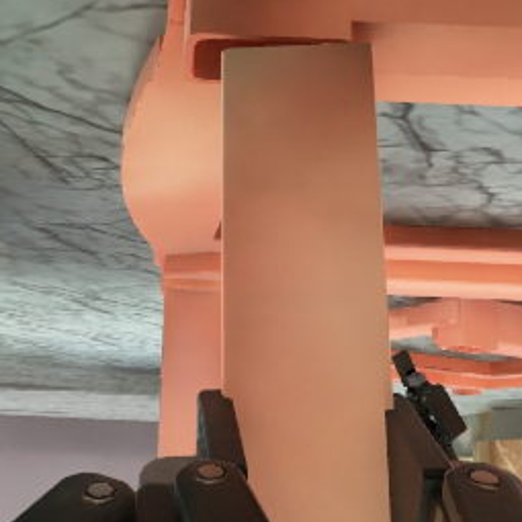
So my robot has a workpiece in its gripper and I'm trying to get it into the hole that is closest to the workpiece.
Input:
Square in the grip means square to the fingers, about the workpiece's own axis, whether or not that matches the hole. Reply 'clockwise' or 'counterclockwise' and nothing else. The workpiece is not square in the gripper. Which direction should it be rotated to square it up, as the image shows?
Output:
clockwise

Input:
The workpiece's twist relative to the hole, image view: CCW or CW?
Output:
CCW

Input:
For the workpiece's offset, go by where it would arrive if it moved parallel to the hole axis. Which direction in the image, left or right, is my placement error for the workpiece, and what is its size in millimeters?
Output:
Right, 7.6 mm
